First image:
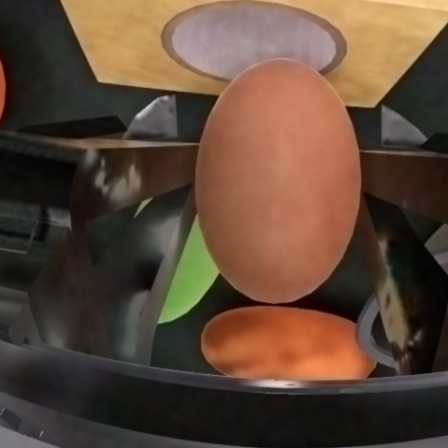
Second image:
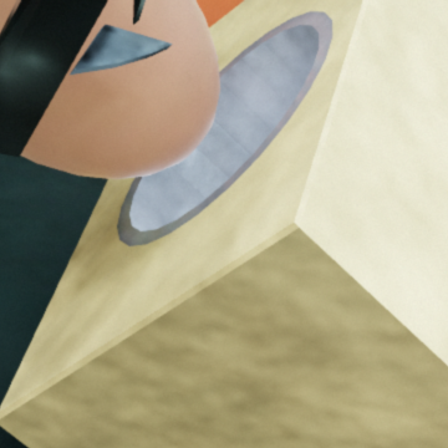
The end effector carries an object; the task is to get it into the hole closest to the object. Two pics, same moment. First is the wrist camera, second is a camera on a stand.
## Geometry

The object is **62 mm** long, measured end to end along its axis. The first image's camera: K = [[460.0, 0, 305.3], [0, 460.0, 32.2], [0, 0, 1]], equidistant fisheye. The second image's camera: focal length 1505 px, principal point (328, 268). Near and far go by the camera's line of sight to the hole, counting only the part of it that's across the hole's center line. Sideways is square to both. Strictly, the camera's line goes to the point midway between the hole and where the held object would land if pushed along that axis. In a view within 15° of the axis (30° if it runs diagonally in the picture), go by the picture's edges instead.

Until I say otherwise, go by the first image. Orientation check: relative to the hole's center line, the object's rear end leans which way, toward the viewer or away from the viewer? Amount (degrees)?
Away, 5 deg
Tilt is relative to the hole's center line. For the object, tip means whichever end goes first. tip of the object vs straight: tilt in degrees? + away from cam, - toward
-5°
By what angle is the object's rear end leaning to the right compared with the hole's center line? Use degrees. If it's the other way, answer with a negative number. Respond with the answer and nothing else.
0
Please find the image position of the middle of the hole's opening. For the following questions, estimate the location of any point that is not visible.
(253, 50)
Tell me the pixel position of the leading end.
(283, 61)
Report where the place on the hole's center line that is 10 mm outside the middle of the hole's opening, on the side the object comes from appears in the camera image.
(251, 84)
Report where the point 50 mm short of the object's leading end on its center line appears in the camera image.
(276, 255)
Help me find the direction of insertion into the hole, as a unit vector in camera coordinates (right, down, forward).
[0.00, -0.86, 0.51]
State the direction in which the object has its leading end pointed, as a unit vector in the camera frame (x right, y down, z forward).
[0.02, -0.90, 0.44]
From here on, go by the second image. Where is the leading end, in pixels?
(199, 142)
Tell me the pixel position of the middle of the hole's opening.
(222, 125)
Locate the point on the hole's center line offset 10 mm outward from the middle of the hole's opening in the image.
(176, 82)
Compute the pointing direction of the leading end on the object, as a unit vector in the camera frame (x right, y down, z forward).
[0.73, 0.59, 0.34]
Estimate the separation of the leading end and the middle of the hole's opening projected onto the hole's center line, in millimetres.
3 mm
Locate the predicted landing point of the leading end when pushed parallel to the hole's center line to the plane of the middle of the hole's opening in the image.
(212, 154)
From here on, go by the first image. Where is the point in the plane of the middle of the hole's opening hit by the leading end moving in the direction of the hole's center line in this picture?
(283, 52)
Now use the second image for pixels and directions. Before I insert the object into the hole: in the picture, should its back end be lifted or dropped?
Lifted
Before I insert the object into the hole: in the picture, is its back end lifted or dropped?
Dropped
